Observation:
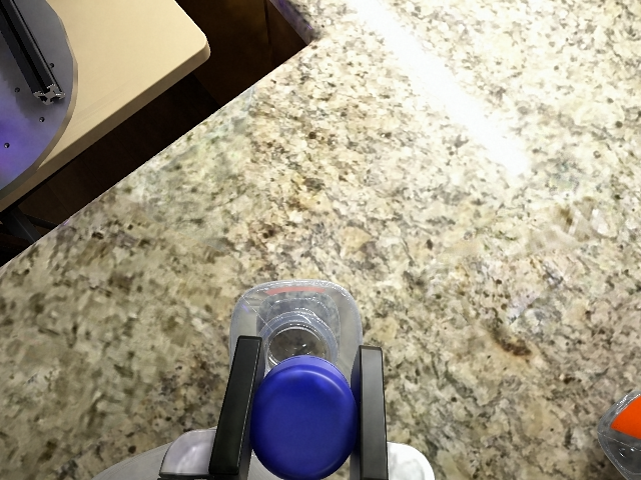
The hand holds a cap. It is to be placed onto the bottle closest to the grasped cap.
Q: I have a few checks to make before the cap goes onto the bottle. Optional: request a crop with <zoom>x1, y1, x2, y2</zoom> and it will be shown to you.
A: <zoom>200, 250, 430, 480</zoom>
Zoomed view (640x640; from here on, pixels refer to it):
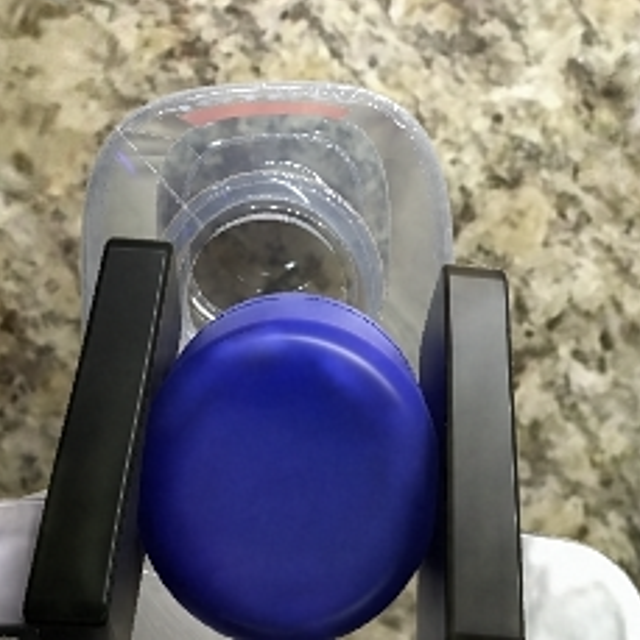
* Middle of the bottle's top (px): (264, 308)
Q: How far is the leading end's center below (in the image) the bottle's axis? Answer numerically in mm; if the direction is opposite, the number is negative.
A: 12.9
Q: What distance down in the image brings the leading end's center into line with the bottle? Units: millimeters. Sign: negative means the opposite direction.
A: -12.9
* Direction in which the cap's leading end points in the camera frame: [-0.02, 0.17, 0.99]
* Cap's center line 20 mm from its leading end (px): (287, 482)
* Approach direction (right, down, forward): [-0.05, 0.17, 0.98]
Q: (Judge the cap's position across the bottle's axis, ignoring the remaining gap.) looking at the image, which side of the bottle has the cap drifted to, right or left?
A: right
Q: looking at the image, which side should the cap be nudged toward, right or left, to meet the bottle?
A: left
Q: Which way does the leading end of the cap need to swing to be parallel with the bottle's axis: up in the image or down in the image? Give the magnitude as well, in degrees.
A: 0°
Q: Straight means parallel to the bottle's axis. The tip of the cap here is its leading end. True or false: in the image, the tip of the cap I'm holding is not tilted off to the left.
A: True
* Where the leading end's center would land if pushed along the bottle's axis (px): (290, 417)
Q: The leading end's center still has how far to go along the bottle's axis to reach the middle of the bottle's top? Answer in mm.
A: Hard to tell when looking along the axis: about 5 to 20 mm. A look from the side would settle it.
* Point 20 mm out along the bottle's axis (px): (262, 333)
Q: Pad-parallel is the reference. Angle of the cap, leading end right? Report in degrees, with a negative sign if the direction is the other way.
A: 0
